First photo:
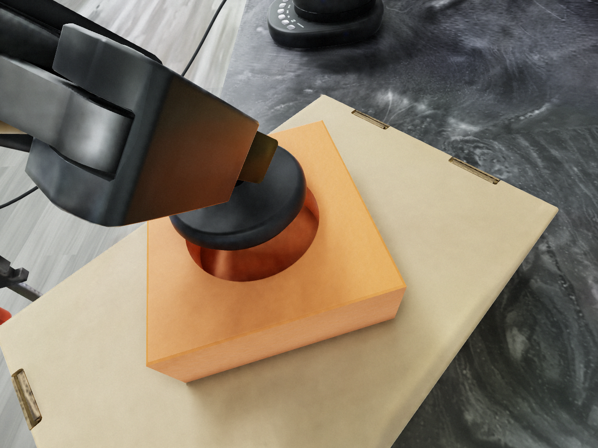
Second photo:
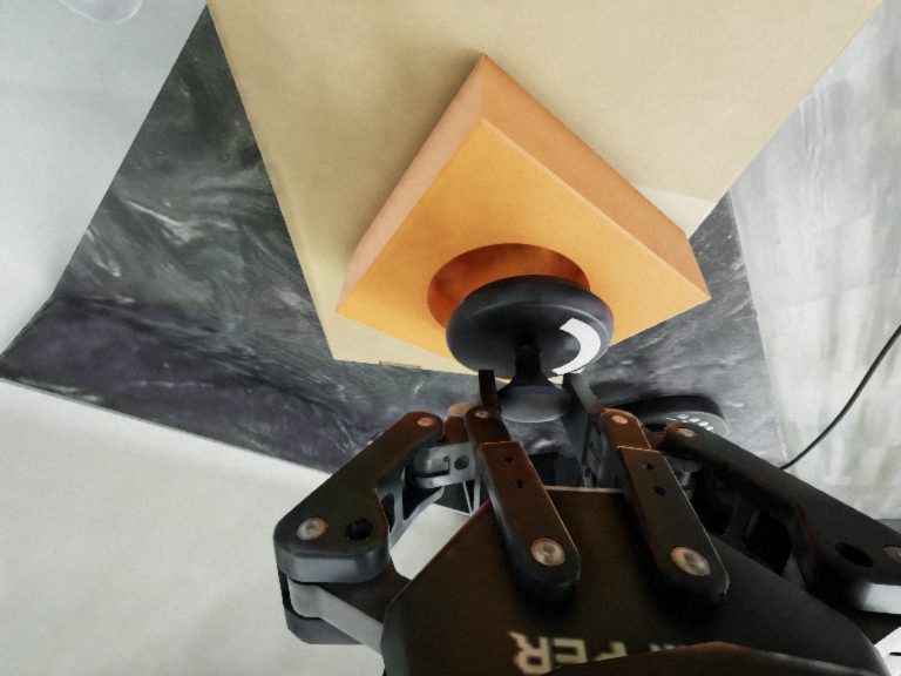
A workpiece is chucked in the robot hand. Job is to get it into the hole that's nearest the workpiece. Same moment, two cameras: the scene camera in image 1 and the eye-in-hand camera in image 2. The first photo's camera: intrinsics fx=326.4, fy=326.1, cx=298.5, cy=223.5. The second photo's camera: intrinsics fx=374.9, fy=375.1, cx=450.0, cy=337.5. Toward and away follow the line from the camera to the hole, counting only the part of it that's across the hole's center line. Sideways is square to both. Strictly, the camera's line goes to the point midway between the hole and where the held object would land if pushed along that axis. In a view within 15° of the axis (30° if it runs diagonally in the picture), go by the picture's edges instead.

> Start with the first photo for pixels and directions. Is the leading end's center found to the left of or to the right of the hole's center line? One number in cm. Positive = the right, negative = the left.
-0.17
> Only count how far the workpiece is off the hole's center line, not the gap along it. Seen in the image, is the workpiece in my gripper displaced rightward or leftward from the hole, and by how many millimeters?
Leftward, 1.7 mm
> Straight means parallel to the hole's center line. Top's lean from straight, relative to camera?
3° away from the camera.
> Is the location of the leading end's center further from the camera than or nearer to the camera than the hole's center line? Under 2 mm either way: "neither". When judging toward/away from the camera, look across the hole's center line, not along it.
Further
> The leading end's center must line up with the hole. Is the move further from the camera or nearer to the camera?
Nearer
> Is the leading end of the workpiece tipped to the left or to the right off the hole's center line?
Left
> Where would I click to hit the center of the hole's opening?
(251,219)
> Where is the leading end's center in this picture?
(240,200)
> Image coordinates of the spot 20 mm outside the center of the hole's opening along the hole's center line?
(242,196)
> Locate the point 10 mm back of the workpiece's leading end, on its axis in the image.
(236,188)
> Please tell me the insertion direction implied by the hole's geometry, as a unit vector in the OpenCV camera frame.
[0.11, 0.56, 0.82]
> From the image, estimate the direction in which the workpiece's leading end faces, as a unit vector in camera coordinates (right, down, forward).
[0.09, 0.61, 0.78]
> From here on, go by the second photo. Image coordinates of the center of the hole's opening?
(506,304)
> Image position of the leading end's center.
(525,320)
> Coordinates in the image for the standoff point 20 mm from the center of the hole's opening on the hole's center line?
(506,338)
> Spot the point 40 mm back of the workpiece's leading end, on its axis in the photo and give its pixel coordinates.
(530,399)
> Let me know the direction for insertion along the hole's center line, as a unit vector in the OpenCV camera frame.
[0.07, -0.83, 0.55]
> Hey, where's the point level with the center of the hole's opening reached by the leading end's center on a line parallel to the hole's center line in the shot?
(524,308)
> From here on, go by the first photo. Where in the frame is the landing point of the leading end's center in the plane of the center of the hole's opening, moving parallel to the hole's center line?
(243,208)
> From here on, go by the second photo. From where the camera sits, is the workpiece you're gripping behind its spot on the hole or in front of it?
Behind
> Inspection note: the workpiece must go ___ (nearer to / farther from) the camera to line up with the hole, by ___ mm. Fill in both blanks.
Nearer to, 4.4 mm
